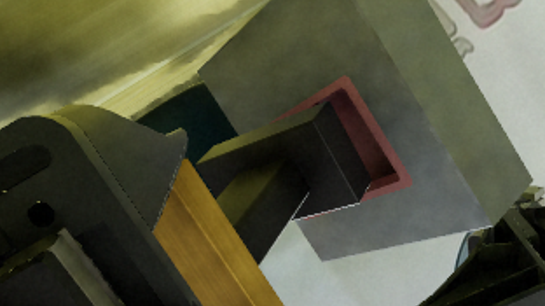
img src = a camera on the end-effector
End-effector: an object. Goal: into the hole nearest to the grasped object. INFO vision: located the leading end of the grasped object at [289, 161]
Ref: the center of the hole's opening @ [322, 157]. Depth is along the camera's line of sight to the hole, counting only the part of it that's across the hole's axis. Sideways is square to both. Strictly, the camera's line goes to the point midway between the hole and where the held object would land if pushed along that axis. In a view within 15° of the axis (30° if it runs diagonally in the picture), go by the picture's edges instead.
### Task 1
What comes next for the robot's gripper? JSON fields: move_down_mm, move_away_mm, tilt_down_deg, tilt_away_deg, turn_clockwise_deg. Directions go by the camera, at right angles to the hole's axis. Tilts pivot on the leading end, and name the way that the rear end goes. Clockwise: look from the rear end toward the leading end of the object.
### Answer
{"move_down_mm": 5.7, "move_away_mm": 5.8, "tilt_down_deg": -10, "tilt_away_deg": 15, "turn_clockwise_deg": -10}
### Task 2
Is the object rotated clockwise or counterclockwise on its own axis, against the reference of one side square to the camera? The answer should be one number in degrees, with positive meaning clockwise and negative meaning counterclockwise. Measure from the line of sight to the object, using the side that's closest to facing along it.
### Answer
27
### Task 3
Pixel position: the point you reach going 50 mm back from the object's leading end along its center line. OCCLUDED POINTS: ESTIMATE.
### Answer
[218, 254]
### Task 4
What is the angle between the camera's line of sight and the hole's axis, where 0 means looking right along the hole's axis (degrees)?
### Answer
51°
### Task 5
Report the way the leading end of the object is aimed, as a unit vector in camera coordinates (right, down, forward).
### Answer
[0.42, -0.56, 0.72]
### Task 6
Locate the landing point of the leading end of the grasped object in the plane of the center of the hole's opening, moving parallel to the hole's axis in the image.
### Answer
[320, 138]
